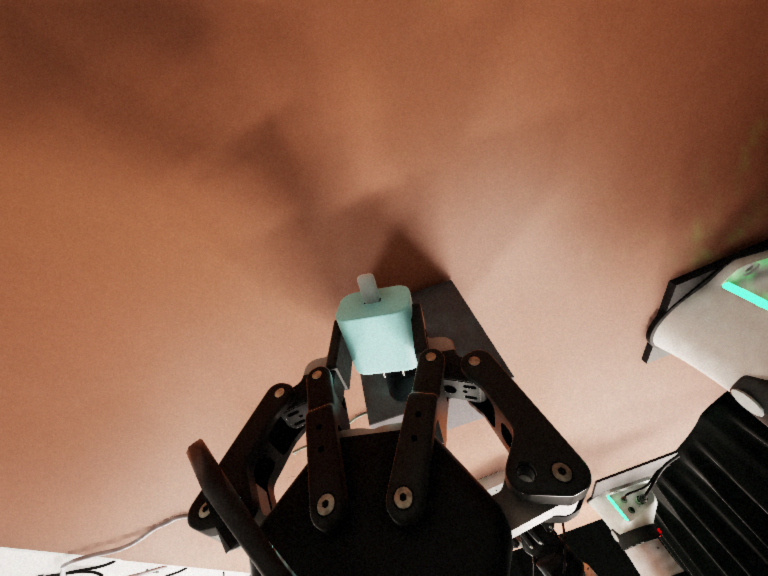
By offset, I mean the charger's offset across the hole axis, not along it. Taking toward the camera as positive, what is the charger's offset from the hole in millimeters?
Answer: 5.0 mm
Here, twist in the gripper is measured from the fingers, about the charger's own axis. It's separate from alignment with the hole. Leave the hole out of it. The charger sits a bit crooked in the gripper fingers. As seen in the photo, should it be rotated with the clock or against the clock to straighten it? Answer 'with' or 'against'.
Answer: against
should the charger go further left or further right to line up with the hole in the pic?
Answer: further right
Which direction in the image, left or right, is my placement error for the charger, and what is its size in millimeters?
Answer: Left, 15.3 mm
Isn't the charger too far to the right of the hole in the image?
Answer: No
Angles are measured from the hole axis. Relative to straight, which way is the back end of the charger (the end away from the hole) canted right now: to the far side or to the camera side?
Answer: Far side
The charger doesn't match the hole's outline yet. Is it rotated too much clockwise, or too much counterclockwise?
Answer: It's rotated too much clockwise.
